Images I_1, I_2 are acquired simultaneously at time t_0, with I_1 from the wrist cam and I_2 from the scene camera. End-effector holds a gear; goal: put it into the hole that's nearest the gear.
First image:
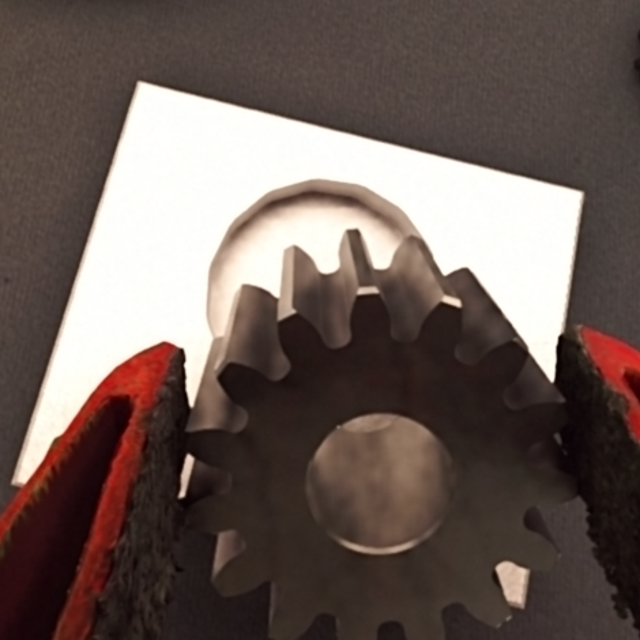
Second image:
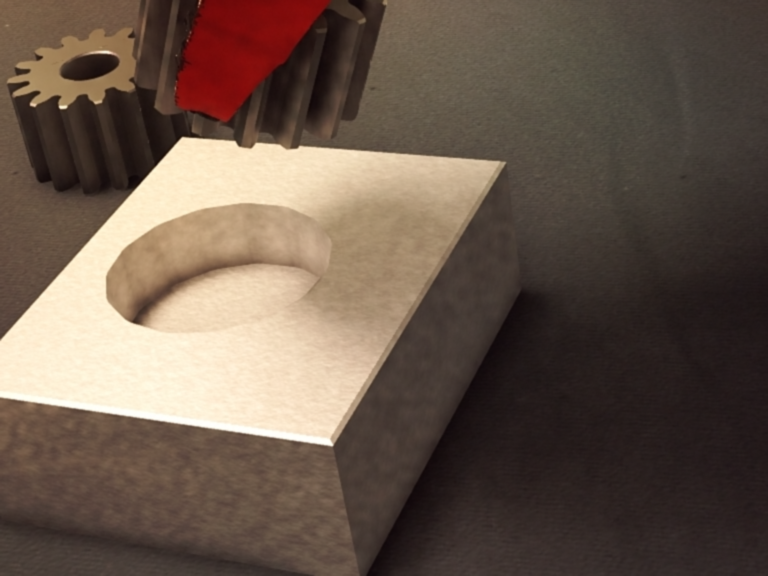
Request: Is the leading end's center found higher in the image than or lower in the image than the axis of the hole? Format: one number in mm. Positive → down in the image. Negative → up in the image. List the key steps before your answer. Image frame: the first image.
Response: Leading end at [362, 378], hole at [324, 295]
Gap along the axis ≈ 39.1 mm
Pushed straight in, it lands at [334, 366]
Its miss has a component of 71.8 px down in the image
Scale that way ≈ 5.53 px/mm
Offset = 71.8 / 5.53 = 13.0 mm
=> +13.0
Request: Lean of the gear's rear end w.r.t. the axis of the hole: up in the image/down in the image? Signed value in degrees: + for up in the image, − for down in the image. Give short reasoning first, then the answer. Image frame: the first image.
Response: Leading end at [362, 378]
20 mm back along its center line: [376, 457]
If it were straight, that would be at [385, 388]
The difference has a component of 70.4 px down in the image
At about 9.53 px/mm, that's 70.4 / 9.53 = 7.4 mm
Its rear end leans asin(7.4 / 20) = 22° that way, so its leading end points up in the image
=> -22
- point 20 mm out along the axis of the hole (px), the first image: [335, 289]
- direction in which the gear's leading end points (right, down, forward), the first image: [-0.02, -0.12, 0.99]
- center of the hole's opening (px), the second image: [218, 264]
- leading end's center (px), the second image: [246, 80]
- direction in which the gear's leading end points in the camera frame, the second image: [-0.22, 0.74, 0.63]
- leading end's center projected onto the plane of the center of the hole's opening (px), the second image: [284, 257]
